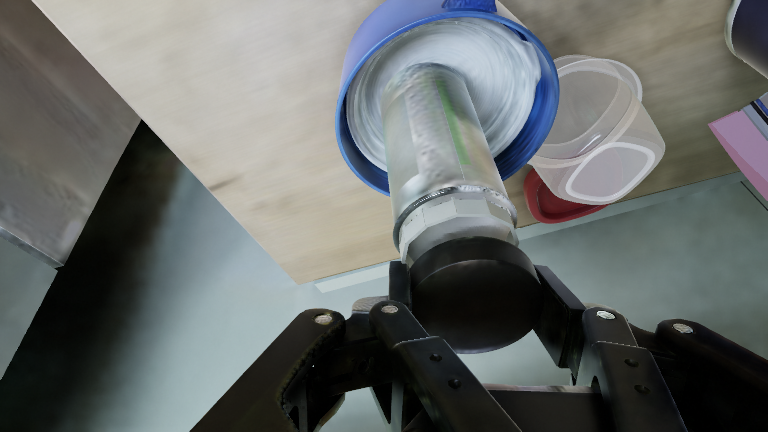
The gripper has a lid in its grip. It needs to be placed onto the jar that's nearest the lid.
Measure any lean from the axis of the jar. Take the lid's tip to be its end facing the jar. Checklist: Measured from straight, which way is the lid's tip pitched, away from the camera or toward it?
The tip is pitched 13.6° away from the camera.
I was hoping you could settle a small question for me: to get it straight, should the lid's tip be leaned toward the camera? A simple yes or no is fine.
Yes
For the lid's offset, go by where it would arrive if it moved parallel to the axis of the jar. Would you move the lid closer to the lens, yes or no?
Yes
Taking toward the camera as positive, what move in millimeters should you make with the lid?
12 mm
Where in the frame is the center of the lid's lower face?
(469, 287)
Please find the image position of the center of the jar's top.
(459, 252)
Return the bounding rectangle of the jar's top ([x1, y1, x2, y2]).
[401, 213, 517, 284]
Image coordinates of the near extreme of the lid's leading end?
(457, 237)
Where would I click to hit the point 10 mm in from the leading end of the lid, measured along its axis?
(473, 307)
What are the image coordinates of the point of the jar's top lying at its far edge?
(467, 282)
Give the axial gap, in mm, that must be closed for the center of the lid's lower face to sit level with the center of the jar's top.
8 mm
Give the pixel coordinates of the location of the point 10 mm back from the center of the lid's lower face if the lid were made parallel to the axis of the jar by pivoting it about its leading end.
(475, 310)
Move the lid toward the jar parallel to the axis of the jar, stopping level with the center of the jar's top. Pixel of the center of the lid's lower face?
(464, 270)
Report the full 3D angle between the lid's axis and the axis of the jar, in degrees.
13.6 deg
